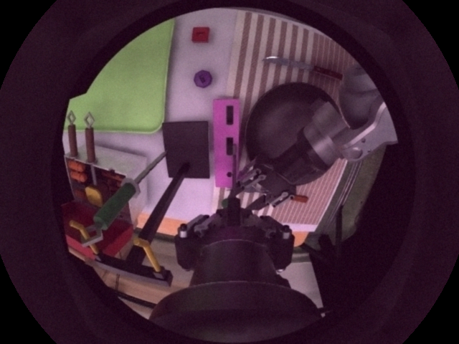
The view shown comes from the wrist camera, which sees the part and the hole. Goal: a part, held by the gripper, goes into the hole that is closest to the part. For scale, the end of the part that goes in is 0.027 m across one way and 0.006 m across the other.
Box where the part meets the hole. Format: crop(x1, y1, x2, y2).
crop(170, 110, 270, 210)
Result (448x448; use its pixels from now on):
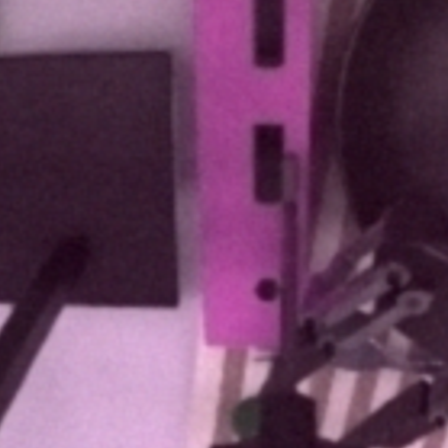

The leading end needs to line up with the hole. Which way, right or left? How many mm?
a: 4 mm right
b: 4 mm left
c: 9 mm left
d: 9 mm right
c

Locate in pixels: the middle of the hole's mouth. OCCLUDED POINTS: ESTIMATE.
[268, 165]

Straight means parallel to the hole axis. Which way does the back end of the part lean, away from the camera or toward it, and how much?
Away from the camera, 27.3 degrees.

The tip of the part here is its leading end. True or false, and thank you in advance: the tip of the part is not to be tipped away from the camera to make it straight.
False

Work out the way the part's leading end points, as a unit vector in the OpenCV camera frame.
[0.03, -0.80, 0.60]

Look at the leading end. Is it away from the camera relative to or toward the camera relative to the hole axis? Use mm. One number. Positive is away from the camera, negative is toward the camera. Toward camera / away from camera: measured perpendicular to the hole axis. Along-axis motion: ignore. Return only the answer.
1

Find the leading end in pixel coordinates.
[290, 176]

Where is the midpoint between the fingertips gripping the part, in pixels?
[287, 444]

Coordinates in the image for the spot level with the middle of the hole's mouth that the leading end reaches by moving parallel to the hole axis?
[290, 169]
